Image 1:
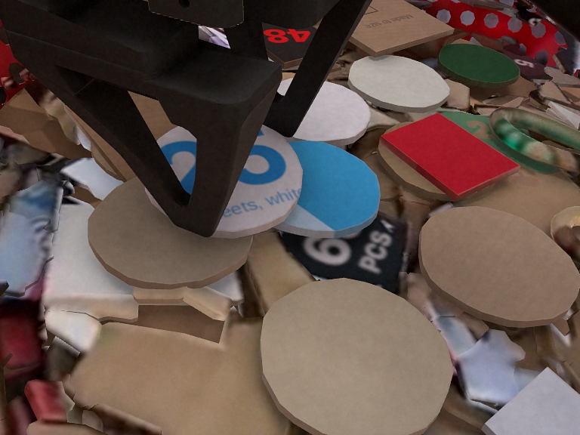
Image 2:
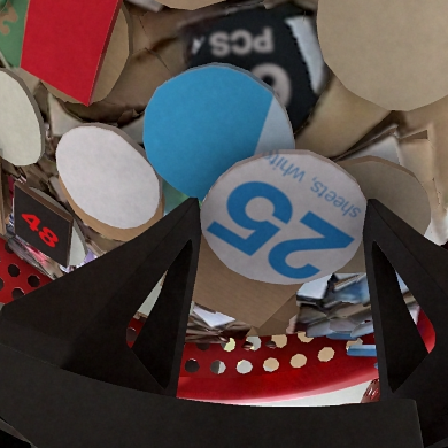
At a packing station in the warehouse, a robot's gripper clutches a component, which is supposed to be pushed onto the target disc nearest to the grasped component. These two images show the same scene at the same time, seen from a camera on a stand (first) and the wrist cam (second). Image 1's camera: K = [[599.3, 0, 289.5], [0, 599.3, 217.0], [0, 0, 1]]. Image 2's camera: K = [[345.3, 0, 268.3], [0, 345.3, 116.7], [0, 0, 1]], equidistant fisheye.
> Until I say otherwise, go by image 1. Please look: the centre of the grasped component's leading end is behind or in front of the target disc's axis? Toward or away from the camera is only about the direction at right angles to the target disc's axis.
Behind

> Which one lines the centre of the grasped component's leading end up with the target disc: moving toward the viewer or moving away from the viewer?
Toward

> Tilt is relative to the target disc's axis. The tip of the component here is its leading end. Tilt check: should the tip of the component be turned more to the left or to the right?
right

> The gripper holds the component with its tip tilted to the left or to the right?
The tip is tilted to the left.

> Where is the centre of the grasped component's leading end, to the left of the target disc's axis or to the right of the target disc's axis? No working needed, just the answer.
Right

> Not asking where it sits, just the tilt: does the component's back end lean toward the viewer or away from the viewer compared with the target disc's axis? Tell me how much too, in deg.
7° toward

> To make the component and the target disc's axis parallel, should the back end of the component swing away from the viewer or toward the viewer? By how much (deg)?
7° away
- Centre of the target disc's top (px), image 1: (173, 222)
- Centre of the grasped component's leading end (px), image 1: (226, 175)
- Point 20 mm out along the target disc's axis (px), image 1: (171, 176)
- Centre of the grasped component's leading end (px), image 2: (283, 221)
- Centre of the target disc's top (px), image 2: (358, 226)
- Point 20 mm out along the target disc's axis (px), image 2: (363, 266)
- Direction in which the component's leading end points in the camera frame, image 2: [0.03, -0.32, 0.95]
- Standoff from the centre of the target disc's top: 4.1 mm
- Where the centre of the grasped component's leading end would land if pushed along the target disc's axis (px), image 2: (284, 214)
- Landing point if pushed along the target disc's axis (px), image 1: (225, 184)

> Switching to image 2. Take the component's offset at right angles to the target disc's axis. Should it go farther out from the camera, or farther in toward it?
Farther out from the camera, 6.6 mm.

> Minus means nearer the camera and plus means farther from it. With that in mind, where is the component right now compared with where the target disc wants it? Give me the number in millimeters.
-6.6 mm
